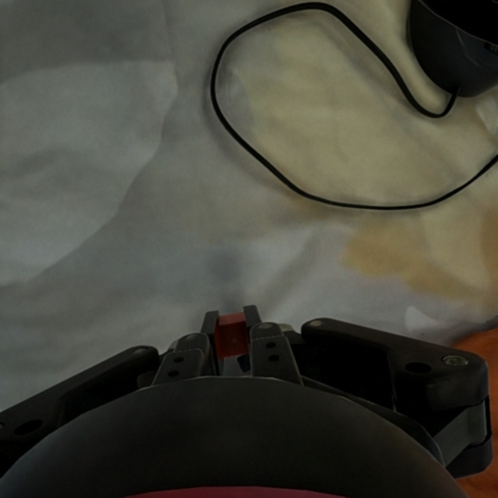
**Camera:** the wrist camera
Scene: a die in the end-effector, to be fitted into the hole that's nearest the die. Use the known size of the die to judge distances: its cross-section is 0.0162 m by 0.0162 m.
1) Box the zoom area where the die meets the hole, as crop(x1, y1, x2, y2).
crop(180, 300, 300, 420)
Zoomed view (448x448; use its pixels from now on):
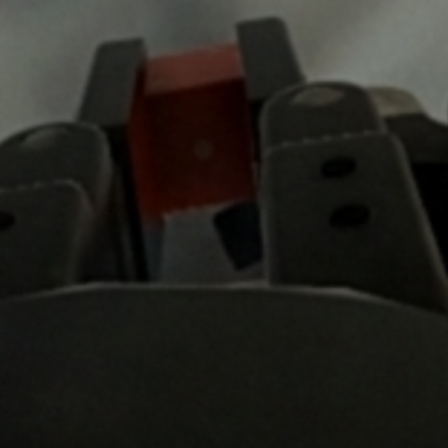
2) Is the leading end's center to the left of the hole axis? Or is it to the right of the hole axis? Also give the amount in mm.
7.3 mm left
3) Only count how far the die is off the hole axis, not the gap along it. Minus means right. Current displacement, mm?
7.3 mm
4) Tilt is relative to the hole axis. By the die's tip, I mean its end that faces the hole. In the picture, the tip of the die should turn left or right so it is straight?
right
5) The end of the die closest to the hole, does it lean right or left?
It leans left.
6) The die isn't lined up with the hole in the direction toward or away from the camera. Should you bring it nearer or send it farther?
Farther
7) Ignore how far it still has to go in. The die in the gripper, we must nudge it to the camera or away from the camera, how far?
Away from the camera, 1.8 mm.
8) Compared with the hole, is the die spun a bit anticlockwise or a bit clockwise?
clockwise
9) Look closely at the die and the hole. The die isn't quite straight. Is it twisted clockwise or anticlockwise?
clockwise
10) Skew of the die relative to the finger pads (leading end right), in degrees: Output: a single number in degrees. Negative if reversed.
1
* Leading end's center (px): (207, 184)
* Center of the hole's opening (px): (280, 213)
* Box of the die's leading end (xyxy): [145, 150, 274, 222]
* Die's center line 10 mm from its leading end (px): (195, 112)
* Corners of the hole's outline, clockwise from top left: (209, 216), (321, 158), (358, 209), (235, 274)
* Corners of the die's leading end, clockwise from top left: (145, 172), (259, 150), (274, 198), (150, 222)
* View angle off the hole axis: 63°
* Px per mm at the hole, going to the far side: 3.5
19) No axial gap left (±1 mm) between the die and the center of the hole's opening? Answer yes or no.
No
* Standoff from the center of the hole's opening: 9.3 mm
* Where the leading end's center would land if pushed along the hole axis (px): (234, 243)
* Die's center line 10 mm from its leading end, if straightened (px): (177, 119)
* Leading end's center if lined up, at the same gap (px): (254, 154)
